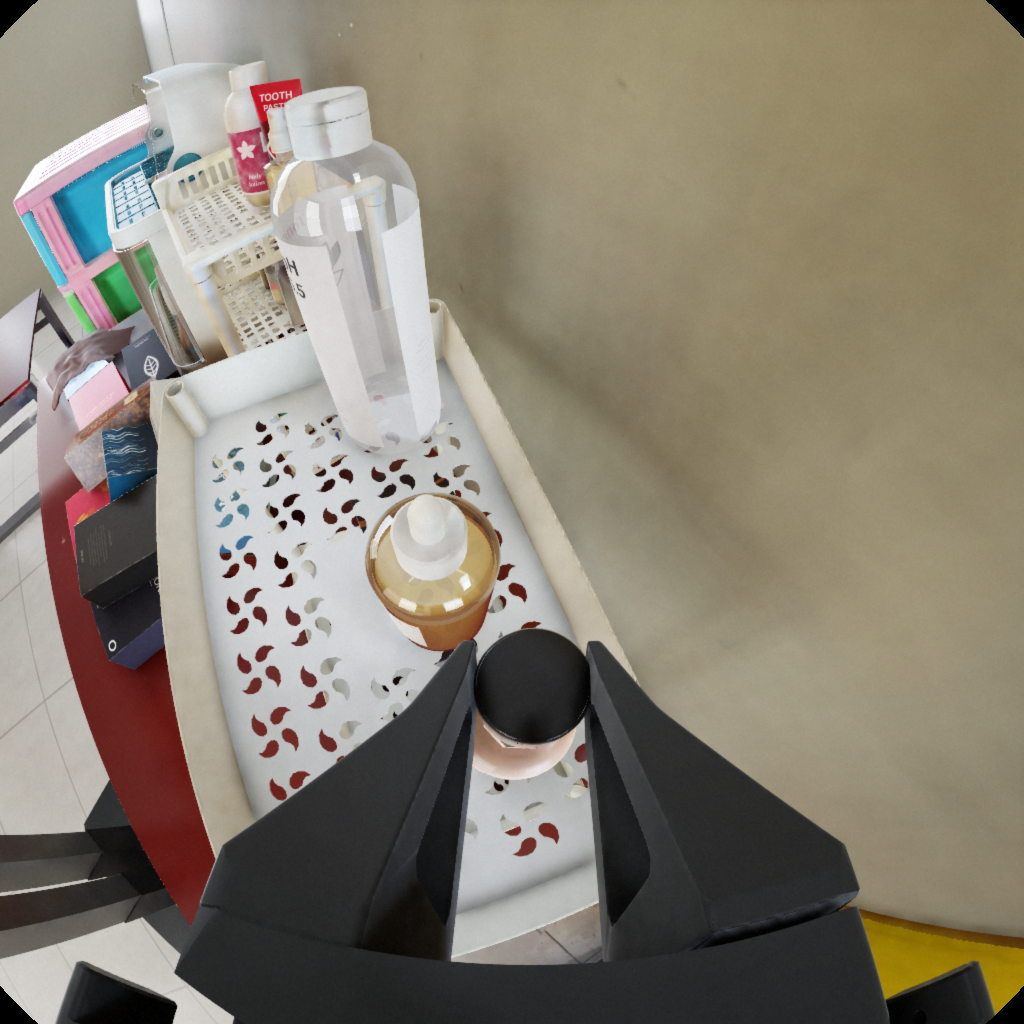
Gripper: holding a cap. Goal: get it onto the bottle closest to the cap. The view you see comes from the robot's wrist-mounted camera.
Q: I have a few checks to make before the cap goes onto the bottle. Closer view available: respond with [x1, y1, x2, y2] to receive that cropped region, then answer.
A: [450, 600, 640, 790]
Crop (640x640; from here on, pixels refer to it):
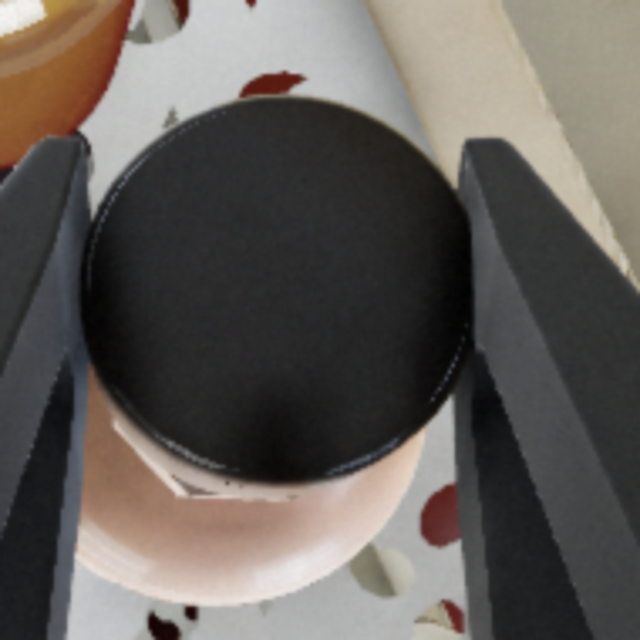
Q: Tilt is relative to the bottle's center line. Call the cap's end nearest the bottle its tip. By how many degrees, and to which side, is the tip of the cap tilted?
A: 6° to the right
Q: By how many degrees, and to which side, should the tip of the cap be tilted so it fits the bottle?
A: 6° to the left
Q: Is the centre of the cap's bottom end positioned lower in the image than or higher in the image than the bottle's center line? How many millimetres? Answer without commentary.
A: Higher, 3.0 mm
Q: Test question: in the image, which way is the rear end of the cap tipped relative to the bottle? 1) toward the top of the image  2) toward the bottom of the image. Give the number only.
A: 1
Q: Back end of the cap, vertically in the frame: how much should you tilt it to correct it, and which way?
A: 2°, down
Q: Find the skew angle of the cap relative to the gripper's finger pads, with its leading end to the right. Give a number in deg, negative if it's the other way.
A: 0
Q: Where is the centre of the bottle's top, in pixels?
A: (247, 372)
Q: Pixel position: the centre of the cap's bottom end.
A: (263, 327)
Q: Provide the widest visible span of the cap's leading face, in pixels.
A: 351 px
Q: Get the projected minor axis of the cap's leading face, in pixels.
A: 336 px
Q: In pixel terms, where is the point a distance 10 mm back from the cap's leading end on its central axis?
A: (265, 309)
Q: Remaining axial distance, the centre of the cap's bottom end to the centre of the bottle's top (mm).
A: Unclear when looking along the axis: roughly 0 to 13 mm. A side view would settle it.
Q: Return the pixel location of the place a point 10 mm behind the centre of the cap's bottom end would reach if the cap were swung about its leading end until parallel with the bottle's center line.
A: (279, 313)
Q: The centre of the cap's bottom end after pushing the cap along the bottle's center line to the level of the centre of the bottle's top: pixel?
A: (254, 336)
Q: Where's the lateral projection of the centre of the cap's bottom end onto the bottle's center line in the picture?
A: (256, 366)
